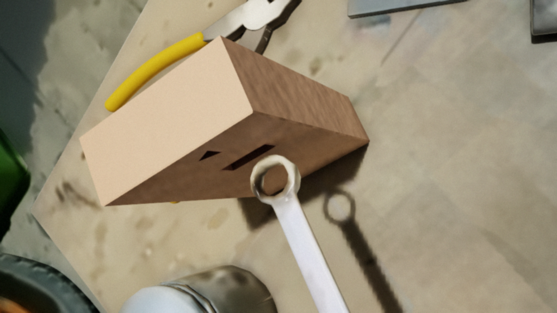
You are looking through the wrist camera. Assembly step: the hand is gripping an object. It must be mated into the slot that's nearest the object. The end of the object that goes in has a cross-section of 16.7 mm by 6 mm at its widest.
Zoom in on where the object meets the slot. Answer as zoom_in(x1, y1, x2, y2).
zoom_in(110, 33, 390, 313)
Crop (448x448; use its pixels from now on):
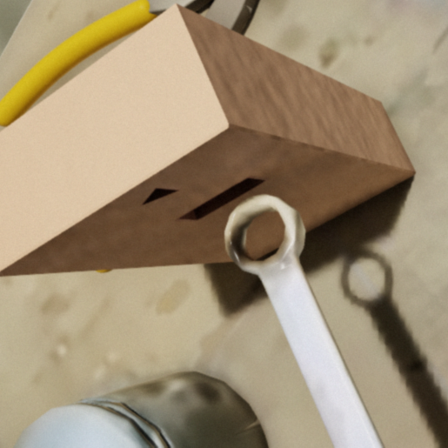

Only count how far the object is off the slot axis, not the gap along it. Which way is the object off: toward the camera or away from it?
Toward the camera, 2 mm.

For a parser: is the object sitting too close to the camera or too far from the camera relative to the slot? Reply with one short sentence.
It is too close to the camera.

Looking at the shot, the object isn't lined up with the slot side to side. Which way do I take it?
Left

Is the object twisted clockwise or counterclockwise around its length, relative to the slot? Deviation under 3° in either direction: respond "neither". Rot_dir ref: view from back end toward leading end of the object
Clockwise

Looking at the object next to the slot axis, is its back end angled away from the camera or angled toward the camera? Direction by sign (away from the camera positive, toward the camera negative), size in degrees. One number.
-9

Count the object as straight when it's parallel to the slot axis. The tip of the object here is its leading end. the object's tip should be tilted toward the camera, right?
yes

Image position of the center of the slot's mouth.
[221, 199]

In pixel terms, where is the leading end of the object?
[250, 202]

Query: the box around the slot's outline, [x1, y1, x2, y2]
[177, 177, 266, 219]

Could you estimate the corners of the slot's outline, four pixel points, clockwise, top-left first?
[177, 219], [247, 177], [266, 180], [198, 219]

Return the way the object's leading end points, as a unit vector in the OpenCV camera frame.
[-0.39, -0.84, 0.38]

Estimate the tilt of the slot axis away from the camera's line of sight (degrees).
75°

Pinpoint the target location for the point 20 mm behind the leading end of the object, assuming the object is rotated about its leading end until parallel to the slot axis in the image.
[287, 287]

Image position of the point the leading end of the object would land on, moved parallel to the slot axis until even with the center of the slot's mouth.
[243, 187]
